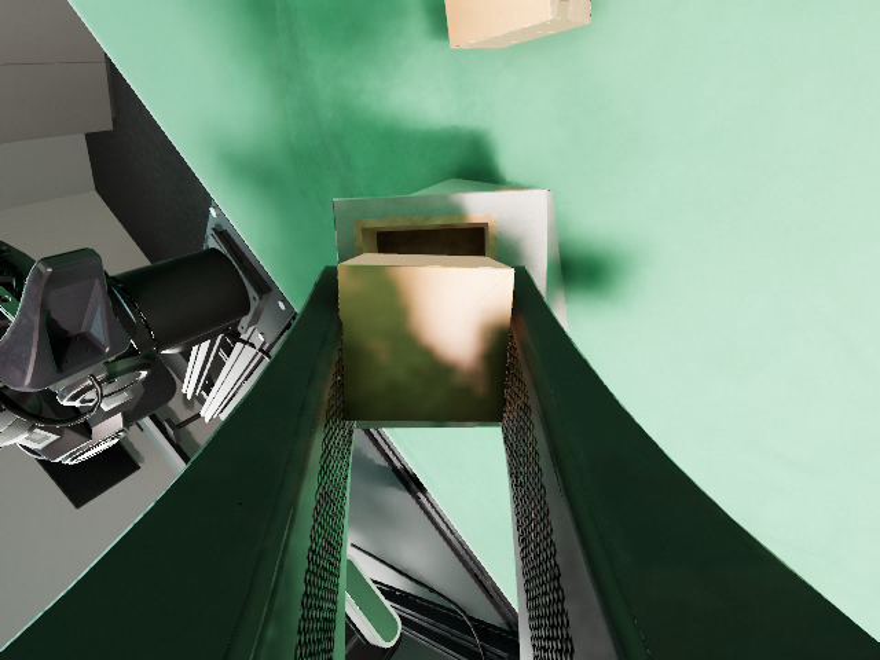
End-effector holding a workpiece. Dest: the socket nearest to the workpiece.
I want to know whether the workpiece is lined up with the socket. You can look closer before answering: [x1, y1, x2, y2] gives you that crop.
[270, 270, 530, 530]
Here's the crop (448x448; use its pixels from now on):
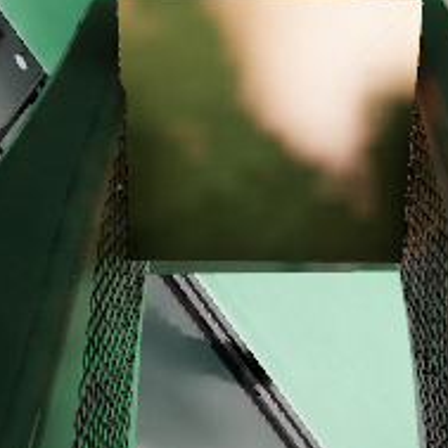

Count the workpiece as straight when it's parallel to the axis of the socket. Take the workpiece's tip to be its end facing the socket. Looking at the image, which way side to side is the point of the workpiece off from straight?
Left
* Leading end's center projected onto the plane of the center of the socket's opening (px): (272, 69)

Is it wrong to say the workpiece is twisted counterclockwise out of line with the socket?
Yes

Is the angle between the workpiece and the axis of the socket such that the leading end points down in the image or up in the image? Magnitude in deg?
Up, 4°

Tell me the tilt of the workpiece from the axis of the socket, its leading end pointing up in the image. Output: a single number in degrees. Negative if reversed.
4

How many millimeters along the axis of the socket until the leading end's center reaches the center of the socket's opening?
Unclear when looking along the axis: probably 2 to 14 mm. A look from the side would help.
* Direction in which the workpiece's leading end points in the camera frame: [-0.04, -0.25, 0.97]
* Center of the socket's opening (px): (271, 29)
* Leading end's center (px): (268, 76)
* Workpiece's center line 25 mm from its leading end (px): (268, 123)

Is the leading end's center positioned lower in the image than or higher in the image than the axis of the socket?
Lower

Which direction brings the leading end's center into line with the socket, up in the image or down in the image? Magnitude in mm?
Up, 6.3 mm
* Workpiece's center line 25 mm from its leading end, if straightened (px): (246, 109)
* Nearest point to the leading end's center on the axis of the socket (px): (267, 33)
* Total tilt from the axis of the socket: 7°
